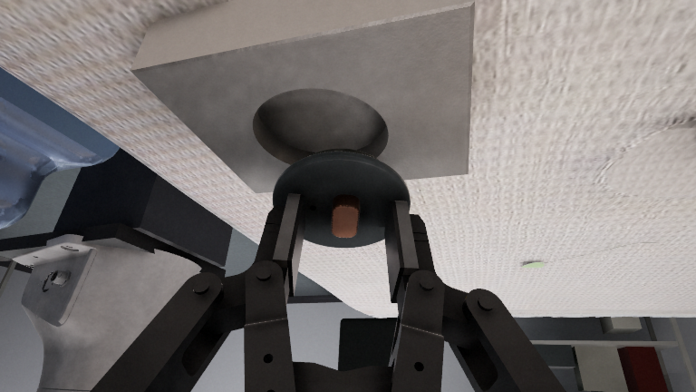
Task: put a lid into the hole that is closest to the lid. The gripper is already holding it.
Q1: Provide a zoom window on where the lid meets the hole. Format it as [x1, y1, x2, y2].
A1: [100, 10, 450, 360]
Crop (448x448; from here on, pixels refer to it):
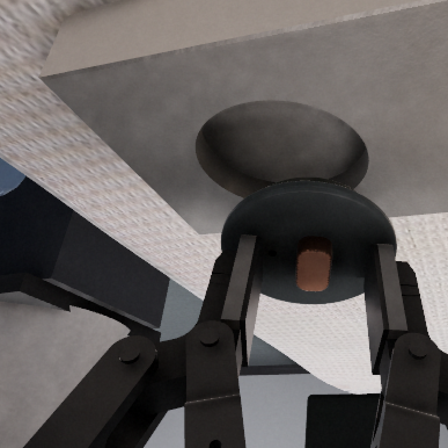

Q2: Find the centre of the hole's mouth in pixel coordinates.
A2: (282, 162)

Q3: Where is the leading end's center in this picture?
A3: (309, 228)

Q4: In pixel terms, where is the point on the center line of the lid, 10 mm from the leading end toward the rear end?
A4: (308, 249)

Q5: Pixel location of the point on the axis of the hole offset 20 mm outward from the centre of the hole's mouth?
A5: (278, 209)

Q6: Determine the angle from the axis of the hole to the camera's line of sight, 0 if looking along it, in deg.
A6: 54°

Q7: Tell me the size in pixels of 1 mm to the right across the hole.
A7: 2.7

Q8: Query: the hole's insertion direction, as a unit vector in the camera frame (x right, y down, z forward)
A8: [0.05, -0.89, 0.46]

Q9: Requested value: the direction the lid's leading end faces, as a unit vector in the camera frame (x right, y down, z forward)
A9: [0.03, -0.73, 0.68]

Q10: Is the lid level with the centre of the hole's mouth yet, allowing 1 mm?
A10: No

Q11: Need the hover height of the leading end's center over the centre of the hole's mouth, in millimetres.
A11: 22 mm

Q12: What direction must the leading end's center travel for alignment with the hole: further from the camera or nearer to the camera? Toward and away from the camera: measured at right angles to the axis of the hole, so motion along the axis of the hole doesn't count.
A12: Nearer

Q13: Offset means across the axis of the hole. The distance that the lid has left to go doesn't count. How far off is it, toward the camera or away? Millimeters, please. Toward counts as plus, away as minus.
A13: -9 mm

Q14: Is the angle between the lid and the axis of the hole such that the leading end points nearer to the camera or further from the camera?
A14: Further

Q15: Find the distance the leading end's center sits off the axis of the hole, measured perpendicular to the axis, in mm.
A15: 15 mm
